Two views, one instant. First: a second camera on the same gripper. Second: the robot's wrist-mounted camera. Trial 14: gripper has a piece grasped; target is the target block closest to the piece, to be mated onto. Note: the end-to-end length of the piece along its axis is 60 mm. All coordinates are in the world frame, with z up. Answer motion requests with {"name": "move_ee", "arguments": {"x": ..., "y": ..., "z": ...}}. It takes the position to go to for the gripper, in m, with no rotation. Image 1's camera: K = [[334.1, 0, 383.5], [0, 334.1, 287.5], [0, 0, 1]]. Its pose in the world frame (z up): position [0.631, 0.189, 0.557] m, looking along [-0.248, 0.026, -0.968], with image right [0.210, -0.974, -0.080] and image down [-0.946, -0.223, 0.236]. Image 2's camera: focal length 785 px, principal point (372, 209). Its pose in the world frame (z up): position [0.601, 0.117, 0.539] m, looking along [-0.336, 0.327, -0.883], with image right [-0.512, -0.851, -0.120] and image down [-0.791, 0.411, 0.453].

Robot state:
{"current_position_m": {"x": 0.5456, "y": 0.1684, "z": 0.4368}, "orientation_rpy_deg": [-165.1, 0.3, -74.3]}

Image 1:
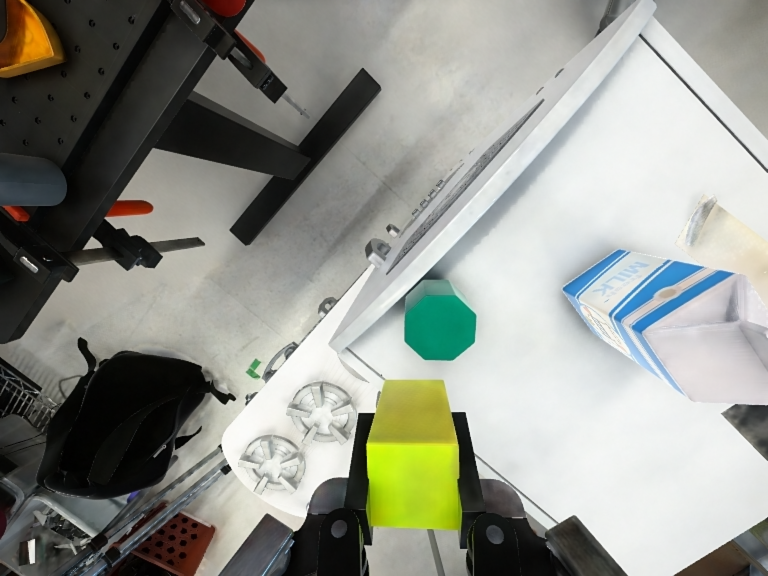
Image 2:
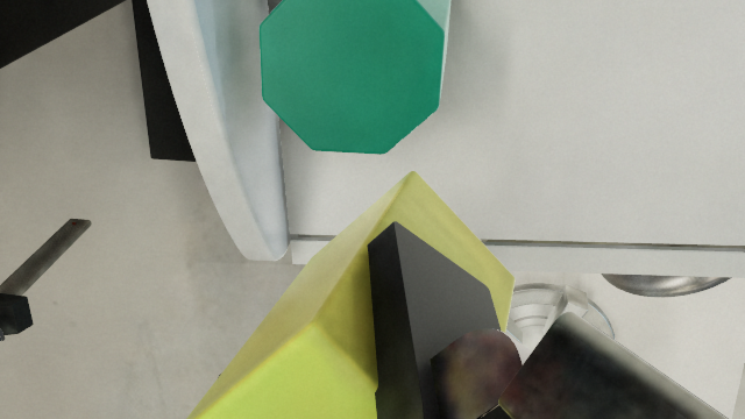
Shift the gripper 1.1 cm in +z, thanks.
{"name": "move_ee", "arguments": {"x": 0.5456, "y": 0.1684, "z": 0.4478}}
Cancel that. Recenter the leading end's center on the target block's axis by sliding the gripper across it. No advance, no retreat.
{"name": "move_ee", "arguments": {"x": 0.5819, "y": 0.1629, "z": 0.4368}}
